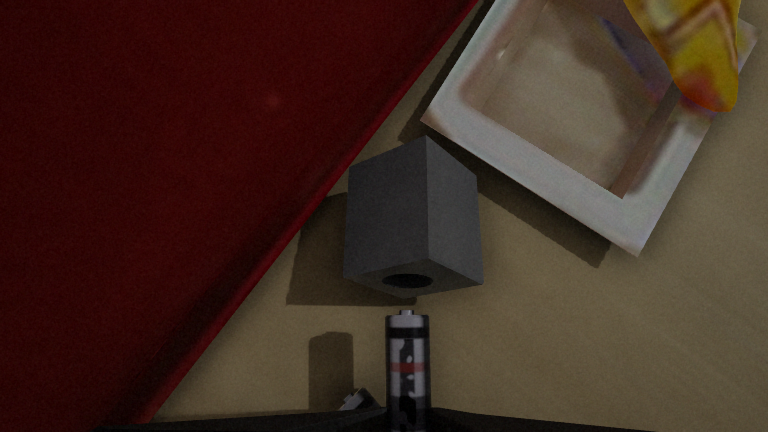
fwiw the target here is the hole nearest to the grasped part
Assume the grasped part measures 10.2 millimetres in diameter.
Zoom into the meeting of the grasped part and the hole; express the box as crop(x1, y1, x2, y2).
crop(290, 202, 520, 432)
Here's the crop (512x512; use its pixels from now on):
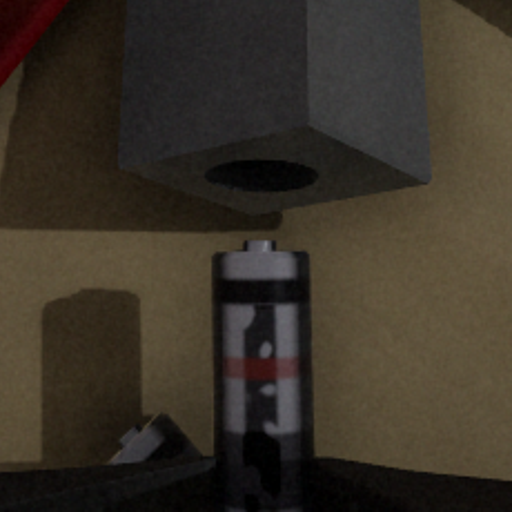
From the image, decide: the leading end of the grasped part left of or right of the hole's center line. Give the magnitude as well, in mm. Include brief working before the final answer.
Leading end at [260, 240], hole at [261, 176]
Gap along the axis ≈ 7.9 mm
Pushed straight in, it lands at [259, 167]
Its miss has a component of 1.4 px left
Scale that way ≈ 9.26 px/mm
Offset = 1.4 / 9.26 = 0.2 mm
So: 0.2 mm left
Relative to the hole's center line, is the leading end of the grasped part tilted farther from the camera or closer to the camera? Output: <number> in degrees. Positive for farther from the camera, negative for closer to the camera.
-15
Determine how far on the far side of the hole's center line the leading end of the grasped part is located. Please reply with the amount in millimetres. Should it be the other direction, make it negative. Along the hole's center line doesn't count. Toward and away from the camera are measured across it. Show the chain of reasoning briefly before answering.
Leading end at [260, 240], hole at [261, 176]
Gap along the axis ≈ 7.9 mm
Pushed straight in, it lands at [259, 167]
Its miss has a component of 9.2 px closer to the camera
Scale that way ≈ 2.7 px/mm
Offset = 9.2 / 2.7 = 3.4 mm
So: -3.4
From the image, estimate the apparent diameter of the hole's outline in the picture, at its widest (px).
113
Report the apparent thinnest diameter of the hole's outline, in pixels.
33
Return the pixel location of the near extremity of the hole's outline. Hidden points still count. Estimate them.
[261, 159]
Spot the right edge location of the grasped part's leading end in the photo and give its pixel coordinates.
[309, 240]
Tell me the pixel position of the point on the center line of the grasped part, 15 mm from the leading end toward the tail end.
[262, 391]
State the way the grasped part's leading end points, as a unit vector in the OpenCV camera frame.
[-0.01, -0.99, 0.16]
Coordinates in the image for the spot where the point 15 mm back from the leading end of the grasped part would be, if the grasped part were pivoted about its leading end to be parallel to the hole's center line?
[260, 393]
